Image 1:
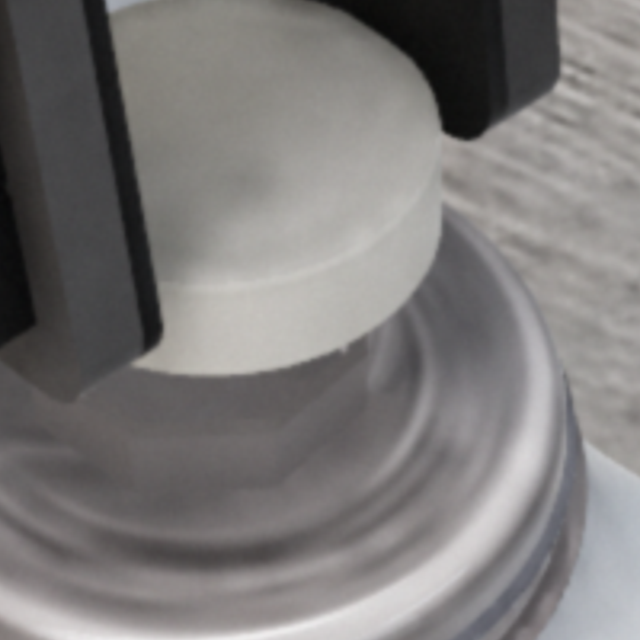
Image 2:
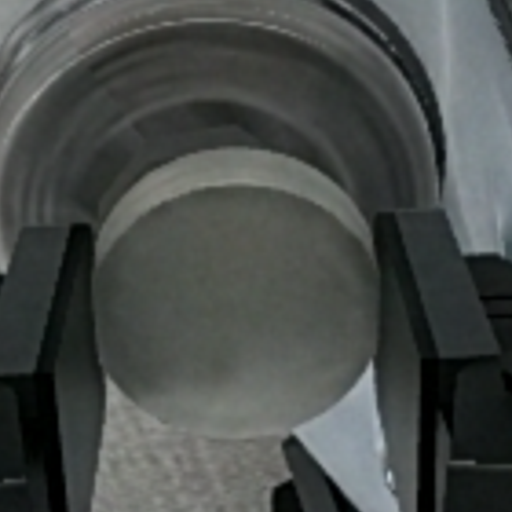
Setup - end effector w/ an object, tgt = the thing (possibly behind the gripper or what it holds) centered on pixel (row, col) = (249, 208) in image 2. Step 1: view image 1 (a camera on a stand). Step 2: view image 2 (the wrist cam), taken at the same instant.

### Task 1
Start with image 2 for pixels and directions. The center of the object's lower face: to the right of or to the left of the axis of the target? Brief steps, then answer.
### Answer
Leading end at (235, 280), target at (208, 249)
Gap along the axis ≈ 7.2 mm
Pushed straight on, it lands at (233, 245)
Its miss has a component of 24.5 px to the right
Scale that way ≈ 9.13 px/mm
Offset = 24.5 / 9.13 = 2.7 mm
=> right
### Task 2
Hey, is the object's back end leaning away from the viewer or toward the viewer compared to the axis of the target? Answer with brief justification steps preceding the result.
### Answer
If it were straight, the object would be seen about 32° from end-on
It's seen about 29° from end-on
Its back end leans 32 - 29 = 3° toward the viewer, so its leading end points away from the viewer
=> toward
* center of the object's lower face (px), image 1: (222, 216)
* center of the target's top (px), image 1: (197, 310)
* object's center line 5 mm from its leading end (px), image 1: (218, 162)
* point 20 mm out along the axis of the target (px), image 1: (193, 101)
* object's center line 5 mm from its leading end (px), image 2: (236, 303)
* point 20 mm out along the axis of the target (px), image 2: (211, 353)
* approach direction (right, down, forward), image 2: [-0.03, -0.61, 0.79]
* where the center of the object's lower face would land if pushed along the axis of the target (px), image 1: (222, 288)
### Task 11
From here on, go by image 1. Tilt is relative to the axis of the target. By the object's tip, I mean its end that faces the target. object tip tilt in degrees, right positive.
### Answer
2
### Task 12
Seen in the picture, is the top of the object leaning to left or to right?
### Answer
left
